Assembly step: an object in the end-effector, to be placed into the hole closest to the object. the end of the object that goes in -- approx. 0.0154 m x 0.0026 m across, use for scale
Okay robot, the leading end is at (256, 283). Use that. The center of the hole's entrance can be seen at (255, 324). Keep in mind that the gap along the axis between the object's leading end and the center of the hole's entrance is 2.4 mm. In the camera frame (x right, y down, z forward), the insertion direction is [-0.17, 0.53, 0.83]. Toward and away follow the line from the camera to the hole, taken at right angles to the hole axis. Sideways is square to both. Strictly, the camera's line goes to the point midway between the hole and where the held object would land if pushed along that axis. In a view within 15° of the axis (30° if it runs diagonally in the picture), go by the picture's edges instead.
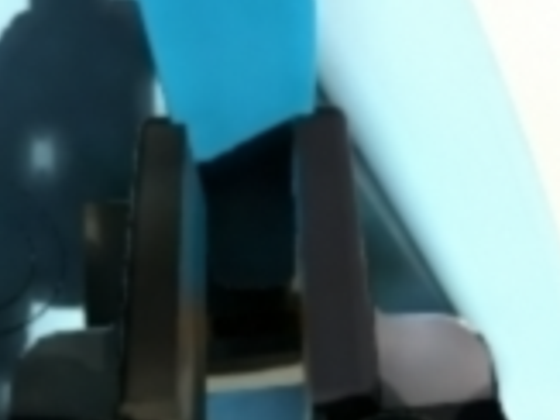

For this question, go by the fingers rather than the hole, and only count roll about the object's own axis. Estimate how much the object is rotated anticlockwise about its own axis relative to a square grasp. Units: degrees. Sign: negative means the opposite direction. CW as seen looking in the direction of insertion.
1
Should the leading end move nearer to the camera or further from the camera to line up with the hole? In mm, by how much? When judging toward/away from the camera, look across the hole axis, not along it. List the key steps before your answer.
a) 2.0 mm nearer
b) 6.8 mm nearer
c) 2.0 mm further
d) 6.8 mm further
Leading end at (256, 283), hole at (255, 324)
Gap along the axis ≈ 2.4 mm
Pushed straight in, it lands at (254, 287)
Its miss has a component of 32.6 px further from the camera
Scale that way ≈ 4.77 px/mm
Offset = 32.6 / 4.77 = 6.8 mm
So: b
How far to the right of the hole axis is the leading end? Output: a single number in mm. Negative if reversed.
-3.6
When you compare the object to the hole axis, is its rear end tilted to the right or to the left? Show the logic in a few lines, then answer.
Leading end at (256, 283)
50 mm back along its center line: (233, 138)
If it were straight, that would be at (318, 147)
The difference has a component of 78.9 px to the left
At about 7.74 px/mm, that's 78.9 / 7.74 = 10.2 mm
Its rear end leans asin(10.2 / 50) = 12° that way, so its leading end points to the right
So: Left
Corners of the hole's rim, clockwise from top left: (210, 316), (297, 310), (300, 331), (212, 339)
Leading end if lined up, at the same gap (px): (257, 320)
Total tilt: 13°
